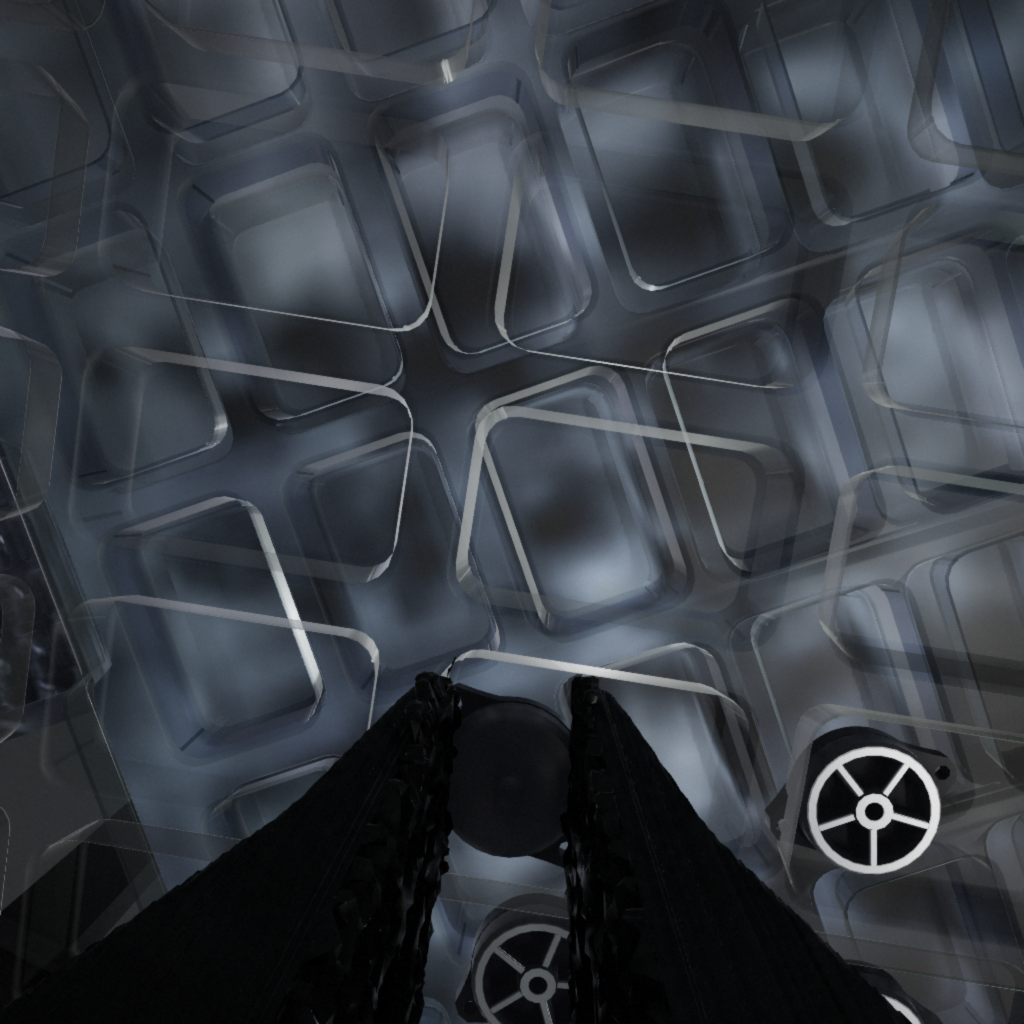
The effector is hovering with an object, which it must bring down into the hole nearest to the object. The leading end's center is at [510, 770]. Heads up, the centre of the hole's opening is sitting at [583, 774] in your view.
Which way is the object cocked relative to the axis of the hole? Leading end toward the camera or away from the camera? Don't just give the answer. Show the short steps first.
Leading end at [510, 770]
10 mm back along its center line: [508, 795]
If it were straight, that would be at [509, 803]
The difference has a component of 8.0 px toward the camera
At about 8.33 px/mm, that's 8.0 / 8.33 = 1.0 mm
Its back end leans asin(1.0 / 10) = 6° that way, so its leading end points away from the camera
Answer: away

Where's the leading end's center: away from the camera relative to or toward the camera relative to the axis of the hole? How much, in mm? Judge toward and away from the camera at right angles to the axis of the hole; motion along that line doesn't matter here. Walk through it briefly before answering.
Leading end at [510, 770], hole at [583, 774]
Gap along the axis ≈ 1.5 mm
Pushed straight in, it lands at [510, 766]
Its miss has a component of 13.3 px toward the camera
Scale that way ≈ 7.45 px/mm
Offset = 13.3 / 7.45 = 1.8 mm
Answer: toward, 1.8 mm

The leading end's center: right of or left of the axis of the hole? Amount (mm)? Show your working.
Leading end at [510, 770], hole at [583, 774]
Gap along the axis ≈ 1.5 mm
Pushed straight in, it lands at [510, 766]
Its miss has a component of 71.6 px left
Scale that way ≈ 7.63 px/mm
Offset = 71.6 / 7.63 = 9.4 mm
Answer: left, 9.4 mm

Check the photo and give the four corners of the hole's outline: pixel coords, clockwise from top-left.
[439, 651], [759, 701], [724, 896], [410, 847]

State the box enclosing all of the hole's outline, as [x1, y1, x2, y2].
[410, 651, 759, 896]
